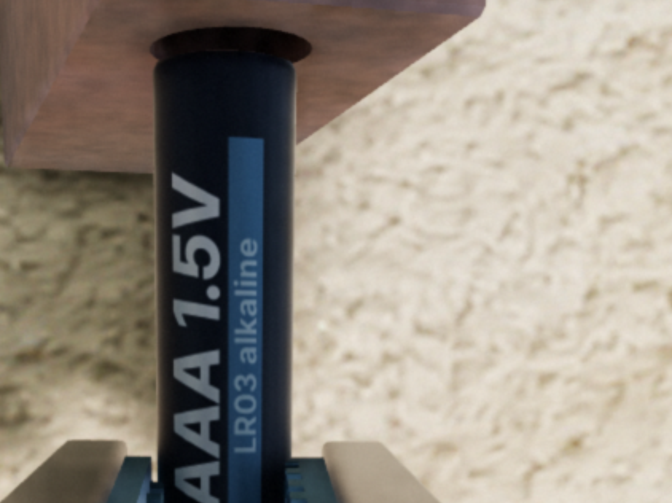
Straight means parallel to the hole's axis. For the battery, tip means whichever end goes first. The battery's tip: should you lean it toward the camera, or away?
away

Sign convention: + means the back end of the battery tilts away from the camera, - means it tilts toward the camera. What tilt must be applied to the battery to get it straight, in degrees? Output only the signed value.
-3

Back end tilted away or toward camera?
away
